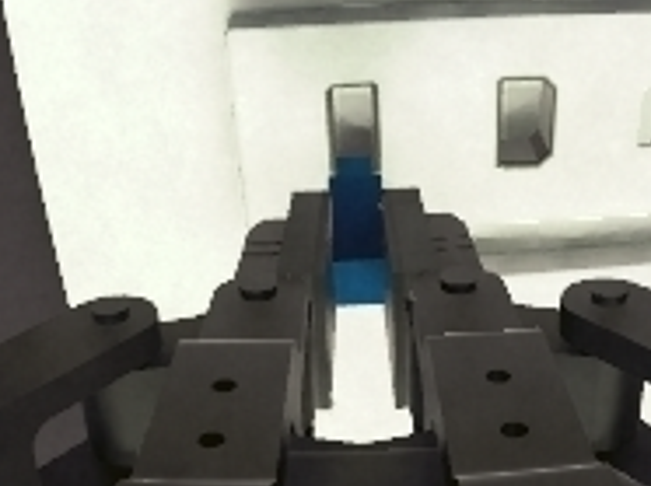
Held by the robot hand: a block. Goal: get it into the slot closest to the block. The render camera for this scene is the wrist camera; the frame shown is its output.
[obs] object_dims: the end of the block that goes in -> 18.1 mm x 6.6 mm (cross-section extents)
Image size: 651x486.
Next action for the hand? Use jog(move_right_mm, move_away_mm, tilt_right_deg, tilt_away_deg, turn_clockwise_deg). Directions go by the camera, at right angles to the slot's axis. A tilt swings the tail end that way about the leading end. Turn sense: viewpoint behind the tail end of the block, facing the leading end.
jog(0.0, 0.0, 0, -2, 2)
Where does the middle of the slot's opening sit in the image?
[354, 130]
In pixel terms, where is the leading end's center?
[357, 196]
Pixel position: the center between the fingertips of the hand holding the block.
[358, 257]
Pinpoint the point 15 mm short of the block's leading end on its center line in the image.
[360, 243]
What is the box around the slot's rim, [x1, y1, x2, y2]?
[331, 86, 376, 173]
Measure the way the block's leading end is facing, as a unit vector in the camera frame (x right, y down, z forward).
[-0.01, -0.45, 0.89]
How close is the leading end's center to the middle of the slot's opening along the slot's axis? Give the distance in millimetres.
26.6 mm
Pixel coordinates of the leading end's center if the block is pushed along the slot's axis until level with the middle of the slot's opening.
[354, 130]
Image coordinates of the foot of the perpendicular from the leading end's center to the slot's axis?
[357, 196]
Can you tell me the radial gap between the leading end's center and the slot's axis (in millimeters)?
0.0
